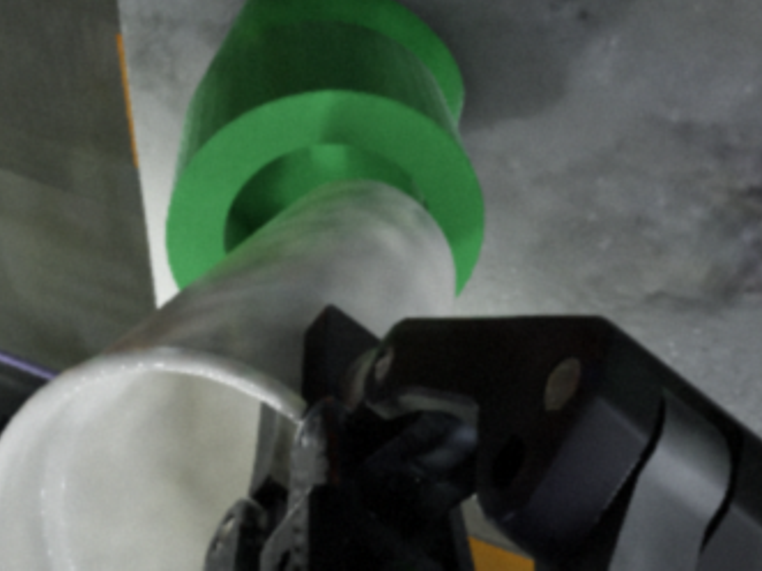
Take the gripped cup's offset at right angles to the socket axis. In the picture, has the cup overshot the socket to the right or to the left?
It has overshot to the right.
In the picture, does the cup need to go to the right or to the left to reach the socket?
It needs to go to the left.
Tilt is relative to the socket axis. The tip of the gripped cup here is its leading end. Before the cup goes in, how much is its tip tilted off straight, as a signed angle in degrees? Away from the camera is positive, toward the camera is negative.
+18°
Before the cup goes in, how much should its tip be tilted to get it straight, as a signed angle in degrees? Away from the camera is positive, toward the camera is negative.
-18°
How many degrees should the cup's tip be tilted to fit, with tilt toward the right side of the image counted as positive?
-17°
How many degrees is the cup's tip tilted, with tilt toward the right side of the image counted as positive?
17°
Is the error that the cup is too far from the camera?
Yes
